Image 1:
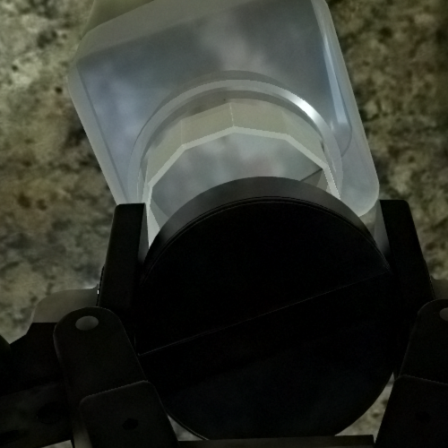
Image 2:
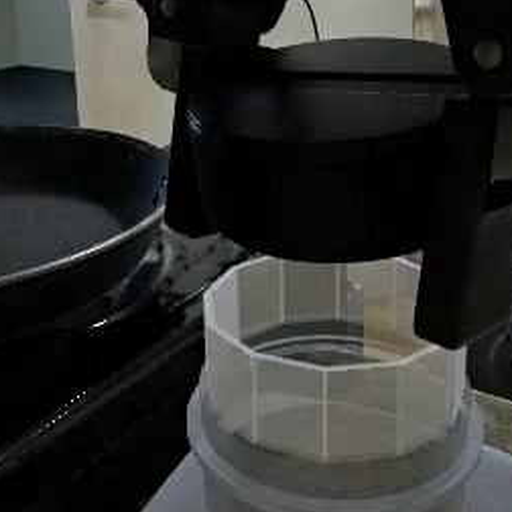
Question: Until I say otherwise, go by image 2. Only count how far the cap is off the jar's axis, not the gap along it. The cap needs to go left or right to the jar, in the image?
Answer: Left

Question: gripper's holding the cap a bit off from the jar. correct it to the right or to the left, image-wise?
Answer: to the left

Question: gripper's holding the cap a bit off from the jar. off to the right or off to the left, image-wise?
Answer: to the right

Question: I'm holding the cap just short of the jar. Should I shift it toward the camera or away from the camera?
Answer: I should shift it toward the camera.

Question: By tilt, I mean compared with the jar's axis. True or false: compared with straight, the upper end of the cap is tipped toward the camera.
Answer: True

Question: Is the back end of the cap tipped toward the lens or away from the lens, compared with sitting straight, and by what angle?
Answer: Toward the lens, 9°

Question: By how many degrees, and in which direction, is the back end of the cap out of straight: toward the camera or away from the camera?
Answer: 9°, toward the camera

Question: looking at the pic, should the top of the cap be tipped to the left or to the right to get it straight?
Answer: right
